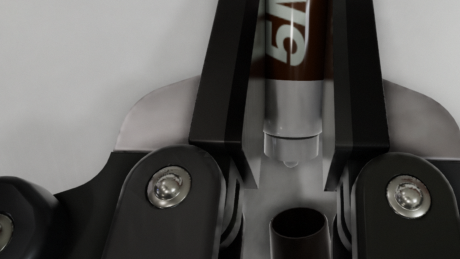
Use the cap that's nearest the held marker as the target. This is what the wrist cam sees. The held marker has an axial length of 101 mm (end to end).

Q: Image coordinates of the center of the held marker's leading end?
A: [290, 166]
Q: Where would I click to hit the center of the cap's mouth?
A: [298, 221]
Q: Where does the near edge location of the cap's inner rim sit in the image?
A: [299, 237]
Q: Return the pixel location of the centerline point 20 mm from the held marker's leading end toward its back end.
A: [293, 87]
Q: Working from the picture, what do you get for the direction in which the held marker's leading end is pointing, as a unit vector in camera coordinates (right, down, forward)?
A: [-0.03, 0.97, 0.24]
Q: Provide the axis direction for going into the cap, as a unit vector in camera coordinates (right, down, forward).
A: [0.09, 0.96, 0.25]
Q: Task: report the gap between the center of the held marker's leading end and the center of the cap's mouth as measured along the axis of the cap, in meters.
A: 0.0169 m
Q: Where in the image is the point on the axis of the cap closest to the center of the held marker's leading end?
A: [292, 163]
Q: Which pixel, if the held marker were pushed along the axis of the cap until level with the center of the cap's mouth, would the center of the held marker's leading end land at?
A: [296, 226]
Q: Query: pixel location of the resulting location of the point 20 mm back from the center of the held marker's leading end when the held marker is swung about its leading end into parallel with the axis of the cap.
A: [283, 87]
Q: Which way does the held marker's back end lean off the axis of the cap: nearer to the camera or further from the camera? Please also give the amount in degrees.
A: 0°
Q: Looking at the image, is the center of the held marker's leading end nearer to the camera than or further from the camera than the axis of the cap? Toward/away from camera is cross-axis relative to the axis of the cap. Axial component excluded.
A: nearer
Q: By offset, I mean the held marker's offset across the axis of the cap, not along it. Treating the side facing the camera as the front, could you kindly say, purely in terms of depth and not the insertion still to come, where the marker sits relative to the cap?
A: In front of it
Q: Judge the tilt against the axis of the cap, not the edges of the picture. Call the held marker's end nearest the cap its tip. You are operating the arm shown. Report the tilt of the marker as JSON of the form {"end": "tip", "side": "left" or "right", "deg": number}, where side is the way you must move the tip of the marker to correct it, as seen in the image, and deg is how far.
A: {"end": "tip", "side": "right", "deg": 7}
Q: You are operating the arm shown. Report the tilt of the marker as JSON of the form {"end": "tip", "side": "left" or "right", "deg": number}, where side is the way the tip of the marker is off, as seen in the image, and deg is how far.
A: {"end": "tip", "side": "left", "deg": 7}
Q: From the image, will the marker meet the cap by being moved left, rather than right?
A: No
